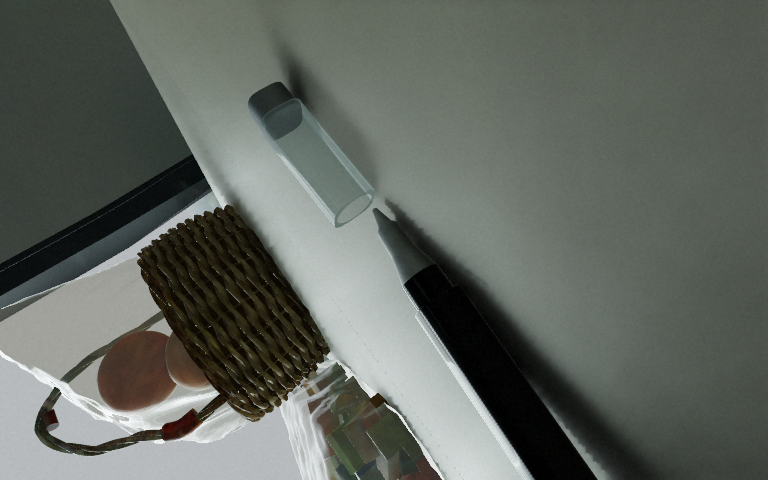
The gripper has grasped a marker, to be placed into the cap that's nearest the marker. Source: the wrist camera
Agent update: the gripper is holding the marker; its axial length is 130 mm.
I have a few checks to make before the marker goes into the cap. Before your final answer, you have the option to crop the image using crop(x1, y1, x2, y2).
crop(290, 140, 490, 340)
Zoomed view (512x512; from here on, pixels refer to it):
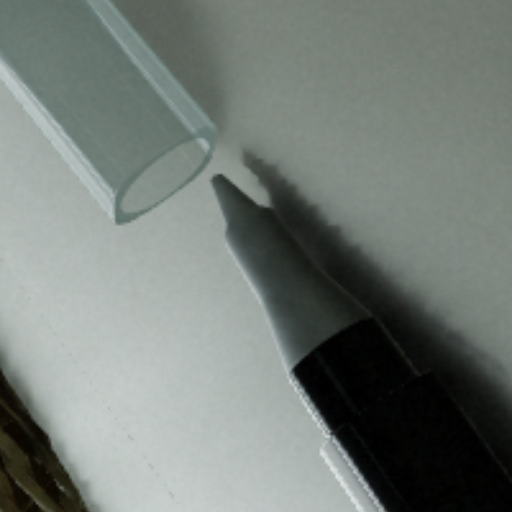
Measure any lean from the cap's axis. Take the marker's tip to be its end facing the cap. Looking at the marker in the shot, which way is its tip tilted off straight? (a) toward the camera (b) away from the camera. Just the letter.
b
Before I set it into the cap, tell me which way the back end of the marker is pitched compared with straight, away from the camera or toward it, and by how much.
Toward the camera by 2.2°
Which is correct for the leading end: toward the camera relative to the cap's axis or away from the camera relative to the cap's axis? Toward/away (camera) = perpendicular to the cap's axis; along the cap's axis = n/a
Away
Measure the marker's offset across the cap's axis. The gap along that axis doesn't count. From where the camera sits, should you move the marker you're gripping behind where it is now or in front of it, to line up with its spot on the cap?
In front
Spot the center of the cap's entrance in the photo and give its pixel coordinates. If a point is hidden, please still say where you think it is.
[165, 176]
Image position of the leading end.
[213, 174]
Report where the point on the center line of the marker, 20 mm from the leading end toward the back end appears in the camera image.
[350, 374]
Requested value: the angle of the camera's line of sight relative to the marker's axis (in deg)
70.6°
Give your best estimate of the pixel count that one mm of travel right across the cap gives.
12.3
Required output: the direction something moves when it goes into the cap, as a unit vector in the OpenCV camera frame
[-0.61, -0.75, 0.23]
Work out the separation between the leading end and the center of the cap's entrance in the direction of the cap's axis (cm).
0.19 cm
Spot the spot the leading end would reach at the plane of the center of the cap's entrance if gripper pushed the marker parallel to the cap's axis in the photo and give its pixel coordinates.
[200, 158]
